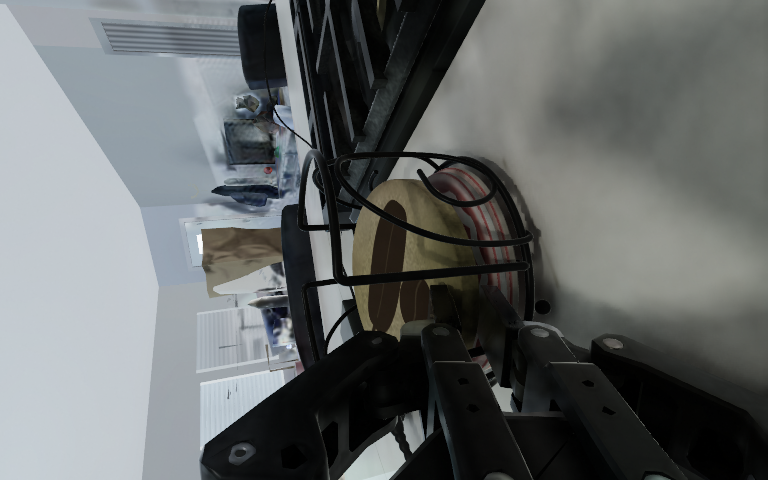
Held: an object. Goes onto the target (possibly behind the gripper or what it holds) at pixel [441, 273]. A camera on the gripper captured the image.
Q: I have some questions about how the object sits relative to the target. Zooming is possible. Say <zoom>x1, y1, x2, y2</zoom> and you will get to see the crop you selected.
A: <zoom>230, 70, 640, 480</zoom>
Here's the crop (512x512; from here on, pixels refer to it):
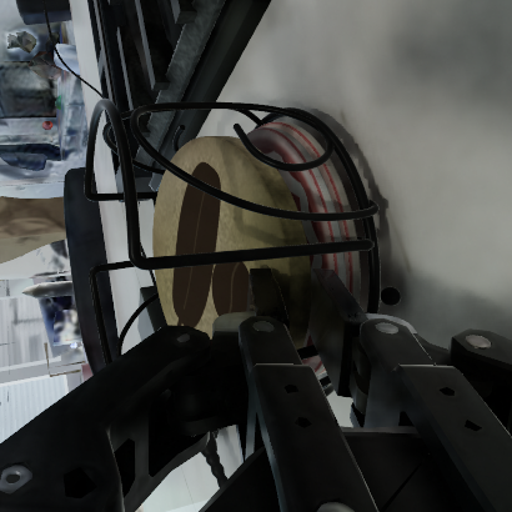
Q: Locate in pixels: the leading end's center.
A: (226, 262)
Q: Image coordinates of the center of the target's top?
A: (264, 253)
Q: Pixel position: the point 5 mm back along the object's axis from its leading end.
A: (215, 264)
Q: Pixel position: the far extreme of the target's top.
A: (220, 259)
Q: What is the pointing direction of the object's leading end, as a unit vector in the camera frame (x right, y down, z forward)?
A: [0.87, -0.07, 0.48]
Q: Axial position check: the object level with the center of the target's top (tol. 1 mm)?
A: No
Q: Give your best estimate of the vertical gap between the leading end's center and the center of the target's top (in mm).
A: 16.7
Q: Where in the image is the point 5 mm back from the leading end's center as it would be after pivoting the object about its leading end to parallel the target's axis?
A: (214, 264)
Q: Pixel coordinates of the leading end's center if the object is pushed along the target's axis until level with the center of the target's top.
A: (264, 257)
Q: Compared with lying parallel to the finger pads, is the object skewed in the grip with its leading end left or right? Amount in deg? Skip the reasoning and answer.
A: 60.9 deg right
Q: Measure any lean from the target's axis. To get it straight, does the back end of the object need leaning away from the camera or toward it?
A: Away from the camera
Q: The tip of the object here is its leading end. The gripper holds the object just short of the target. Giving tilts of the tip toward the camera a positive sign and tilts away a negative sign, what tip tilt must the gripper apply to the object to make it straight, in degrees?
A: +11.1°
